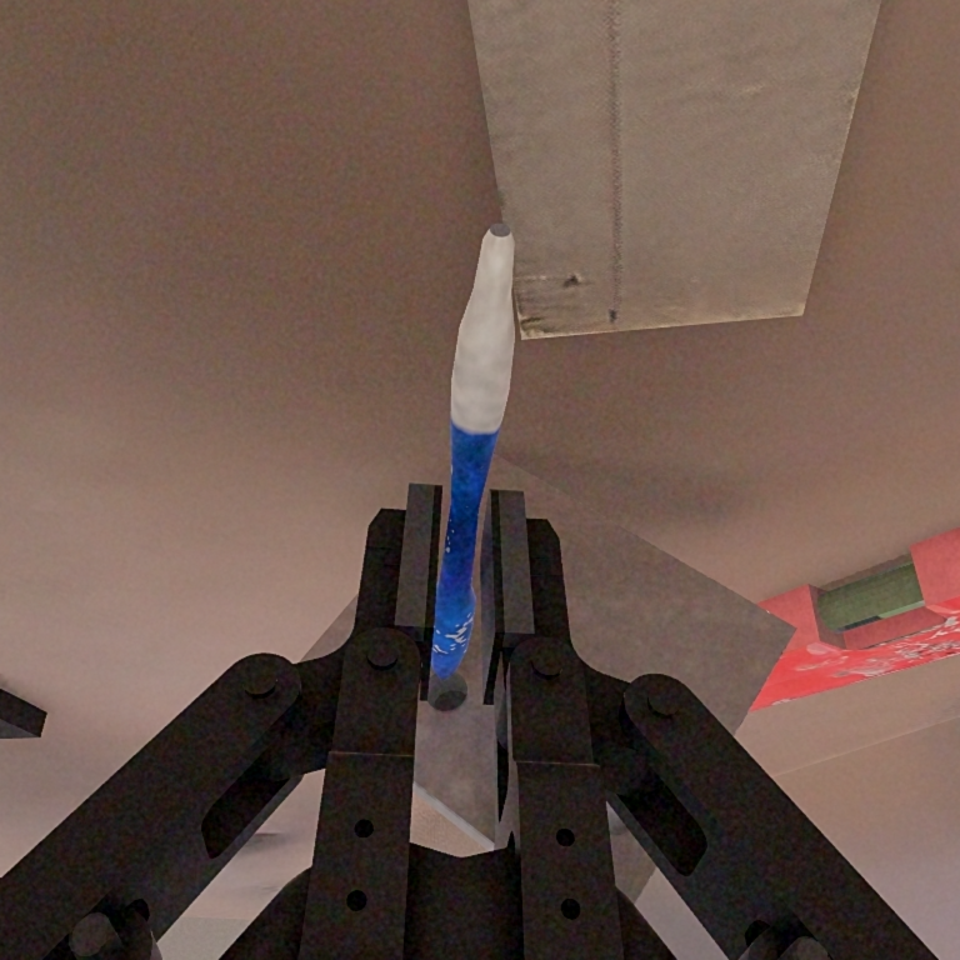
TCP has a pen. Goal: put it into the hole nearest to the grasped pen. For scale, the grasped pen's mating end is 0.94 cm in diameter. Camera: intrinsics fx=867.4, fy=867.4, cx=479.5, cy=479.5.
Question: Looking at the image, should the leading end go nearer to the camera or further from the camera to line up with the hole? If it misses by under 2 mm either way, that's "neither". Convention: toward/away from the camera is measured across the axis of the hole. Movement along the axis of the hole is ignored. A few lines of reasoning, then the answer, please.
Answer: Leading end at (442, 678), hole at (446, 690)
Gap along the axis ≈ 7.7 mm
Pushed straight in, it lands at (445, 687)
Its miss has a component of 2.8 px further from the camera
Scale that way ≈ 3.44 px/mm
Offset = 2.8 / 3.44 = 0.8 mm
Answer: neither
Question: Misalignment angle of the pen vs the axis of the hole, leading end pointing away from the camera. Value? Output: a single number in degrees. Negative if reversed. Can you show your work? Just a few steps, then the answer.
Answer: Leading end at (442, 678)
50 mm back along its center line: (454, 590)
If it were straight, that would be at (419, 606)
The difference has a component of 4.9 px further from the camera
At about 4.05 px/mm, that's 4.9 / 4.05 = 1.2 mm
Its rear end leans asin(1.2 / 50) = 1° that way, so its leading end points nearer to the camera
Answer: -1
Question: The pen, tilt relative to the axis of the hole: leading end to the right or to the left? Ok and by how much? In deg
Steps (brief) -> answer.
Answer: Leading end at (442, 678)
50 mm back along its center line: (454, 590)
If it were straight, that would be at (419, 606)
The difference has a component of 38.7 px to the right
At about 4.44 px/mm, that's 38.7 / 4.44 = 8.7 mm
Its rear end leans asin(8.7 / 50) = 10° that way, so its leading end points to the left
Answer: 10° left
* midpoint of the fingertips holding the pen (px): (461, 543)
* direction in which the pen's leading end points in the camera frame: [-0.09, 0.59, 0.81]
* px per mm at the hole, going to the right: 3.6
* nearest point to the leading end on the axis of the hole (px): (443, 681)
